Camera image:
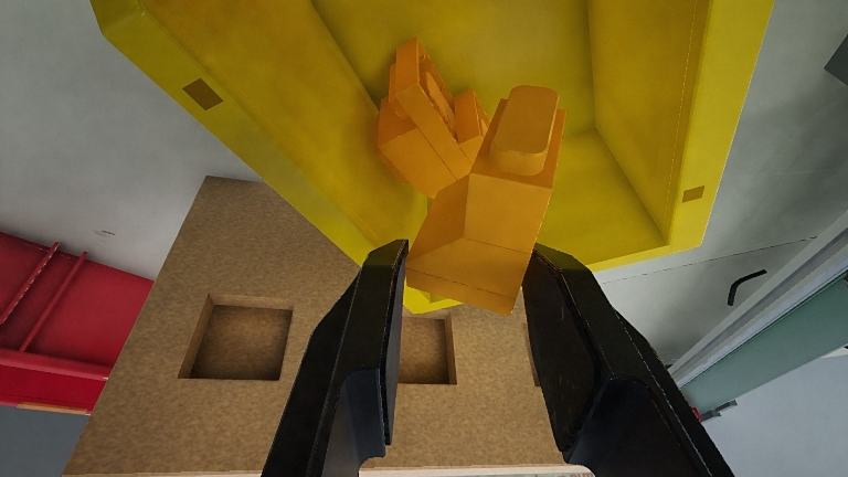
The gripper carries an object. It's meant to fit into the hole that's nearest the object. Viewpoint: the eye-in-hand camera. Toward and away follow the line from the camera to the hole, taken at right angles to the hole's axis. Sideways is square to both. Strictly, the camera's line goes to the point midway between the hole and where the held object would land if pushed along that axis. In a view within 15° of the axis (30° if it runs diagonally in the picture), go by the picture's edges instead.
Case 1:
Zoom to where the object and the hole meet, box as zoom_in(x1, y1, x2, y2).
zoom_in(210, 0, 640, 430)
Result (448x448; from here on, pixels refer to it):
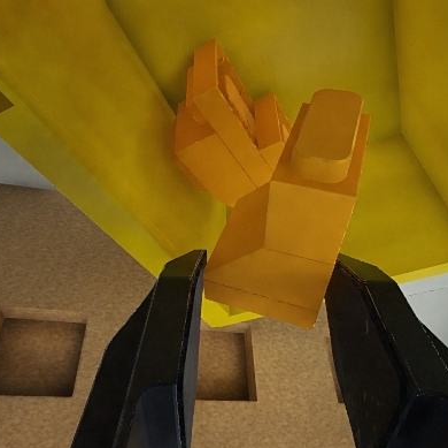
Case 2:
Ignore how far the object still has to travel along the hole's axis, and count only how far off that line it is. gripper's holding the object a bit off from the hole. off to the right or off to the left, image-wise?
to the right
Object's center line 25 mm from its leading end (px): (279, 209)
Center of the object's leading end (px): (270, 271)
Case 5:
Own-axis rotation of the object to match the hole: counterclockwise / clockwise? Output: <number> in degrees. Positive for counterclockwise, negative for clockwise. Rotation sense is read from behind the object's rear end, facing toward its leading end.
22
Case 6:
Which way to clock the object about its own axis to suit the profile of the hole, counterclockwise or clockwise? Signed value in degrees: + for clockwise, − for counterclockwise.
-22
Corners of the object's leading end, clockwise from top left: (237, 225), (330, 247), (312, 330), (204, 298)
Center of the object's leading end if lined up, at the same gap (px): (261, 268)
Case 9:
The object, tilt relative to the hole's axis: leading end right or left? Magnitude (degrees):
14° right
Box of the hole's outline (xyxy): [170, 317, 257, 401]
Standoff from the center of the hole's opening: 70 mm
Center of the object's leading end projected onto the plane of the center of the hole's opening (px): (220, 359)
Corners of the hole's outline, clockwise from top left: (173, 317), (250, 322), (257, 401), (170, 399)
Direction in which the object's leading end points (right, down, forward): [0.02, 0.65, 0.76]
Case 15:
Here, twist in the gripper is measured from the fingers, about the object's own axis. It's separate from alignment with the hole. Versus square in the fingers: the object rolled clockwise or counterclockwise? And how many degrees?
18° clockwise
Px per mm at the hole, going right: 2.3
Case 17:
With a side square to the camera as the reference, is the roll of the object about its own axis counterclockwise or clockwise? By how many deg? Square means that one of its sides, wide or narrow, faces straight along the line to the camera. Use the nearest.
9° clockwise
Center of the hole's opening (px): (213, 357)
